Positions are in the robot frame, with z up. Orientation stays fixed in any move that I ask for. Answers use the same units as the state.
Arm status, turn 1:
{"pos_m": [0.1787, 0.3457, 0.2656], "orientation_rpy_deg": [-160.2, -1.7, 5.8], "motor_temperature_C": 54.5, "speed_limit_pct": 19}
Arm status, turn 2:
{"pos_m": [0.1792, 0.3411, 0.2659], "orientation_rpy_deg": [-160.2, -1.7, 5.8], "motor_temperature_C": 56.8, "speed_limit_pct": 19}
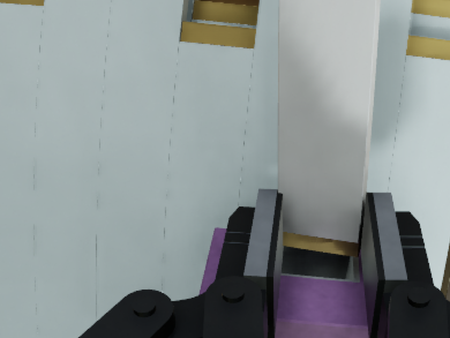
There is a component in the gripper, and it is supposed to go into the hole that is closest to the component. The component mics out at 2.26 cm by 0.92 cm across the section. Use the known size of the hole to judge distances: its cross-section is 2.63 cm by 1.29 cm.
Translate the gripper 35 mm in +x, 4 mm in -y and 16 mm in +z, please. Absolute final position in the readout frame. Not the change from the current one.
[0.2142, 0.3371, 0.2819]
